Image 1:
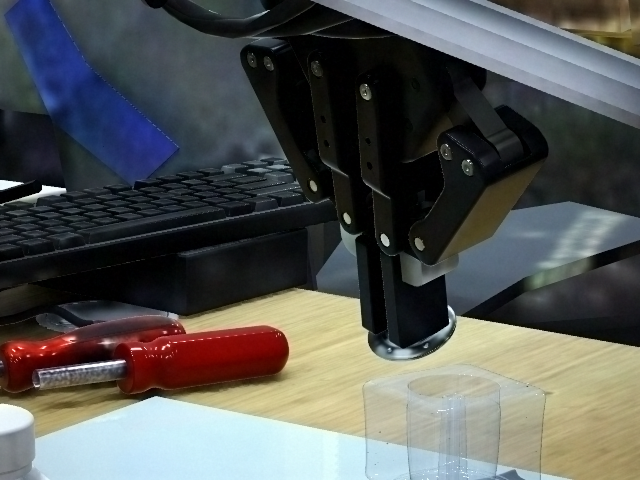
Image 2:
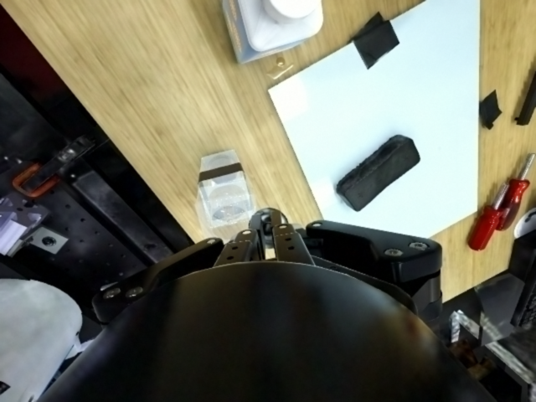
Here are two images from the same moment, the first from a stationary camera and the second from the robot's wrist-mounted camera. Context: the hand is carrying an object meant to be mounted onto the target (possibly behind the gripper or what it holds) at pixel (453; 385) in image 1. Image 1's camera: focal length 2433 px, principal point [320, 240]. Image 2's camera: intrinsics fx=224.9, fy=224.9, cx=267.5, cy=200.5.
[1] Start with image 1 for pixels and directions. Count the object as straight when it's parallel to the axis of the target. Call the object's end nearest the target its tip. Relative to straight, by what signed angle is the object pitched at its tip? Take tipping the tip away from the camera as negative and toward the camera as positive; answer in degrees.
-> -27.0°
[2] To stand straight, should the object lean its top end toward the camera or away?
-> away
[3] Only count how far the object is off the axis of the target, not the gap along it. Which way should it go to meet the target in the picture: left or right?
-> Right
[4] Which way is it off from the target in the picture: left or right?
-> Left
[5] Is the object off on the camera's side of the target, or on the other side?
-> the other side
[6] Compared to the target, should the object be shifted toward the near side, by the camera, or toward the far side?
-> Toward the near side, 24.5 mm.
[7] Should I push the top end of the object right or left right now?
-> Right
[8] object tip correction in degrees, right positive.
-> -15.2
